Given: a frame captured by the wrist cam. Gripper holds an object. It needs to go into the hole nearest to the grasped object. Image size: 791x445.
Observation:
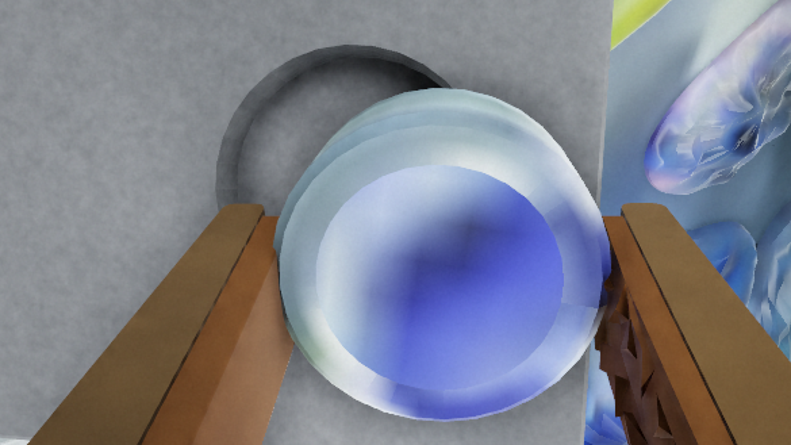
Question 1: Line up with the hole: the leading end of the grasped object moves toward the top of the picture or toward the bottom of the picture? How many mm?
5.0 mm up
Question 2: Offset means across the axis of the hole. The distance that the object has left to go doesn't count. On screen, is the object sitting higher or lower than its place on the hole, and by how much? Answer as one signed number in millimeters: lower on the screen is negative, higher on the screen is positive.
-5.0 mm
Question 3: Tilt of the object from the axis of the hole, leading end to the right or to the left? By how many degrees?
0°
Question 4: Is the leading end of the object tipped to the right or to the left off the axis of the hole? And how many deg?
0°
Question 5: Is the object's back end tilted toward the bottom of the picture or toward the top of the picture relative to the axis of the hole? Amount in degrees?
17° down
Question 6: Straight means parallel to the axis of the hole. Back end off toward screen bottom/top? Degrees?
Toward screen bottom, 17°
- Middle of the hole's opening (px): (350, 184)
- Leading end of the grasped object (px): (440, 230)
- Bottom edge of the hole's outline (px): (351, 322)
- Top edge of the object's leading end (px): (440, 87)
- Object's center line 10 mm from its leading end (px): (438, 268)
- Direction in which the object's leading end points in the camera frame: [0.07, -0.32, 0.94]
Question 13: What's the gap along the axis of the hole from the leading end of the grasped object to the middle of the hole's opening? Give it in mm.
Hard to tell when looking along the axis: probably 0 to 11 mm. A look from the side would settle it.
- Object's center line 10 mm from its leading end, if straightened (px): (439, 238)
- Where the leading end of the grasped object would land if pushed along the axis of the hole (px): (441, 226)
